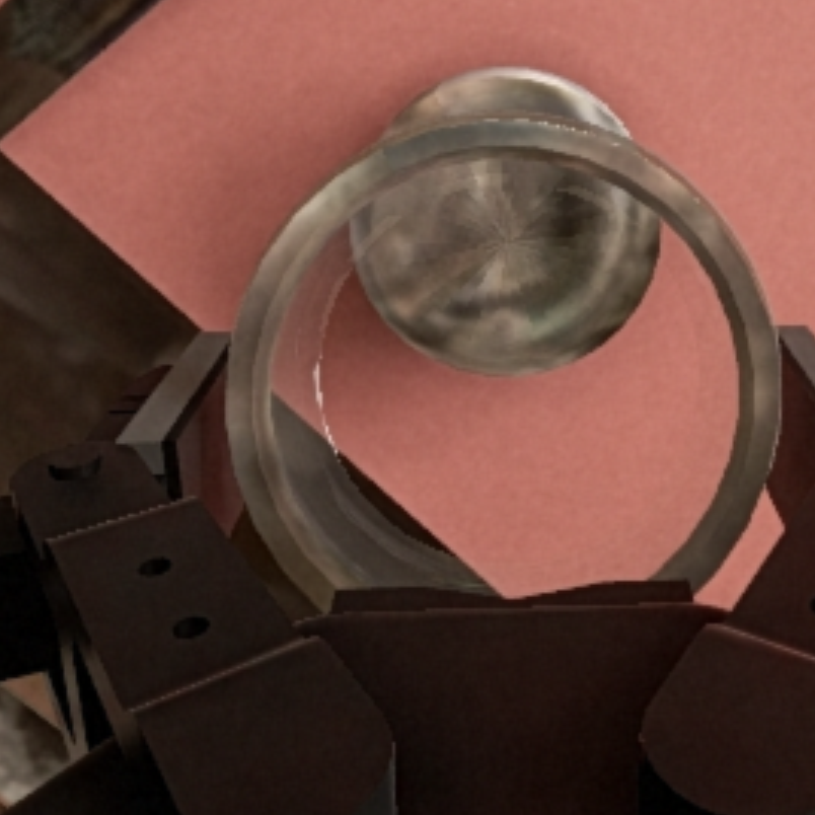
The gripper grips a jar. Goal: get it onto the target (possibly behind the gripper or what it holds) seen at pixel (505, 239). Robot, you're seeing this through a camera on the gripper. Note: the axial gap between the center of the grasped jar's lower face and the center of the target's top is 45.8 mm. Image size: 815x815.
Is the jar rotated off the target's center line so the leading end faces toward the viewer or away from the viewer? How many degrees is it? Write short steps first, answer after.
If it were straight, the jar would be seen about 24° from end-on
It's seen about 2° from end-on
Its back end leans 24 - 2 = 22° toward the viewer, so its leading end points away from the viewer
=> away, 22°

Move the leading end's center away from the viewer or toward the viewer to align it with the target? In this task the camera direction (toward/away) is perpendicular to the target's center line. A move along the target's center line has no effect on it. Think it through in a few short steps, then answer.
Leading end at (511, 371), target at (505, 239)
Gap along the axis ≈ 45.8 mm
Pushed straight on, it lands at (513, 289)
Its miss has a component of 49.4 px away from the viewer
Scale that way ≈ 4.31 px/mm
Offset = 49.4 / 4.31 = 11.5 mm
=> toward

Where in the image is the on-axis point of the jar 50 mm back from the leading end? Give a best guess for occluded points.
(508, 387)

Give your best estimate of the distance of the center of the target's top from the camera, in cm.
22.2 cm

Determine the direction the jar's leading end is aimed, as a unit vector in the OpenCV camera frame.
[-0.06, 0.06, 1.00]

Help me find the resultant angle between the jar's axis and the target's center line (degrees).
21°
